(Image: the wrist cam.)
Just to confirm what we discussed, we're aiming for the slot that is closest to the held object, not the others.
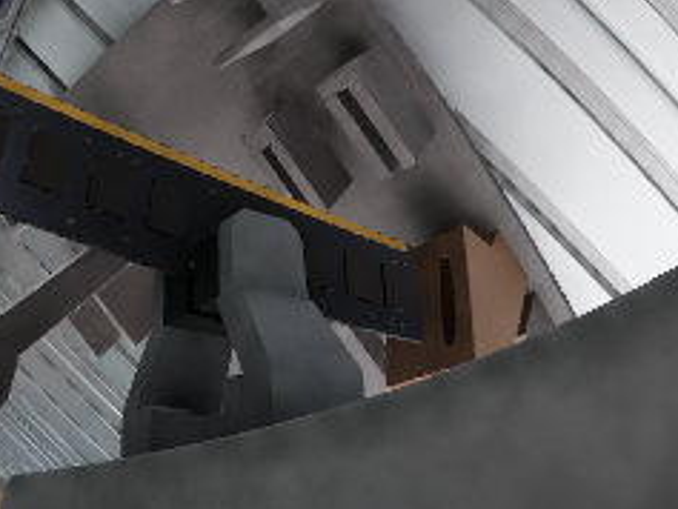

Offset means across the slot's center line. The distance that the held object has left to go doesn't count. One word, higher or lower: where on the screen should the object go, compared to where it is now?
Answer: higher
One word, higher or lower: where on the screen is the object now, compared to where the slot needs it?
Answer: lower
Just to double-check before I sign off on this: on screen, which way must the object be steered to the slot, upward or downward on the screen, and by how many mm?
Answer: Upward, 3.6 mm
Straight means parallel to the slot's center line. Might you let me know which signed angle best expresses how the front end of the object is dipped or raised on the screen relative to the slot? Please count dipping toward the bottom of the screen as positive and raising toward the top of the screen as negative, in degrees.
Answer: -10°
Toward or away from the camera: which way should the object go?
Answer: Away from the camera
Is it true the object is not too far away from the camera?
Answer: Yes
